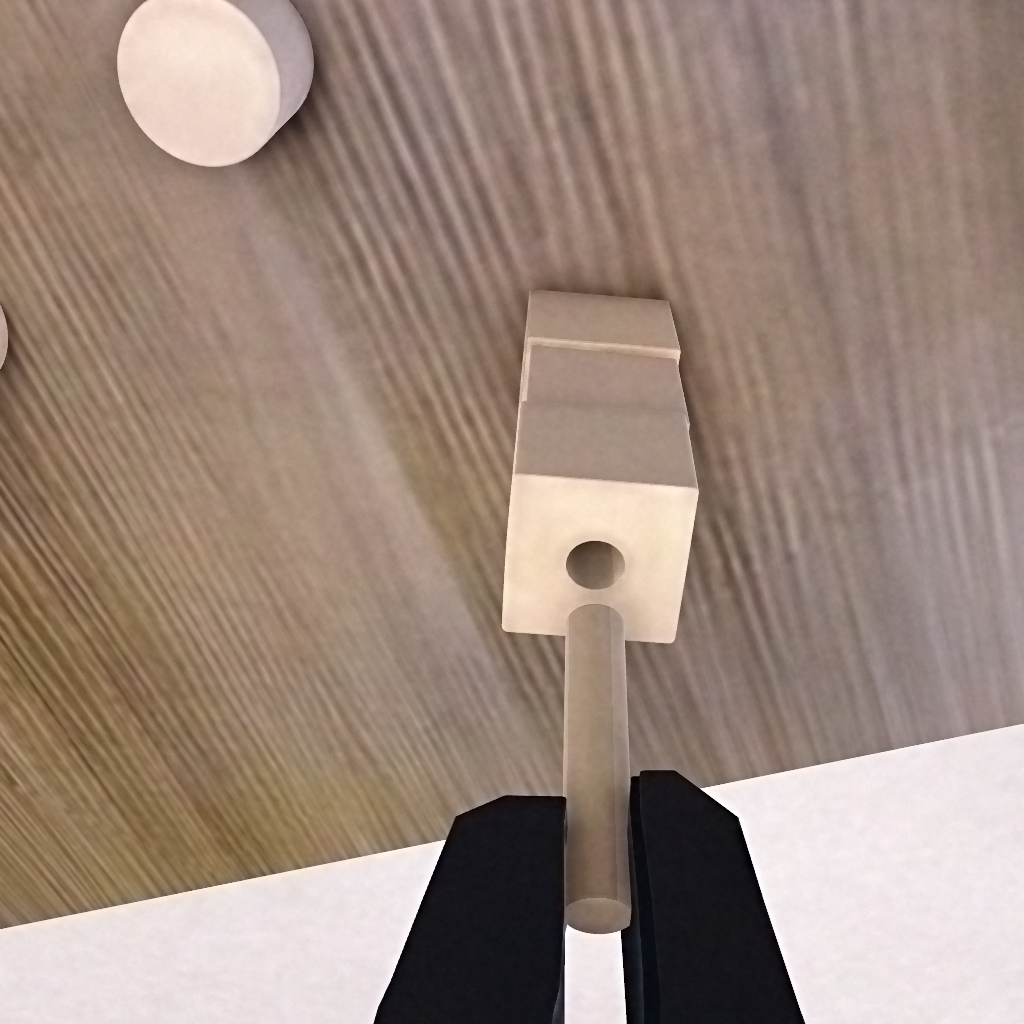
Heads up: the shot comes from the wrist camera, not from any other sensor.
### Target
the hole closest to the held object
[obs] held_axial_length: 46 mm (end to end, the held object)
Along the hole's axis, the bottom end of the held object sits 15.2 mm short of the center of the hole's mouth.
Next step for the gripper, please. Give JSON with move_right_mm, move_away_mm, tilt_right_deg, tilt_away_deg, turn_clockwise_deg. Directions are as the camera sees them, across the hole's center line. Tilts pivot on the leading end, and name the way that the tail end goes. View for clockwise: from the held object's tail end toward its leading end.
{"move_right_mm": 0.4, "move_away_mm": 0.3, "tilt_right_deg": 1, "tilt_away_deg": -10, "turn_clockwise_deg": 0}
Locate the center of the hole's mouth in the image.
[595, 566]
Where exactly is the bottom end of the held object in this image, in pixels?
[594, 622]
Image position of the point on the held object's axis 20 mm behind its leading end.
[596, 732]
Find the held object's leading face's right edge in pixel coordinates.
[624, 622]
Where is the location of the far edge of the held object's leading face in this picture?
[595, 642]
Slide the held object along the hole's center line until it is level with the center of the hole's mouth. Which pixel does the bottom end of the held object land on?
[592, 564]
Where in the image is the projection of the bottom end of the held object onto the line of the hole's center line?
[597, 623]
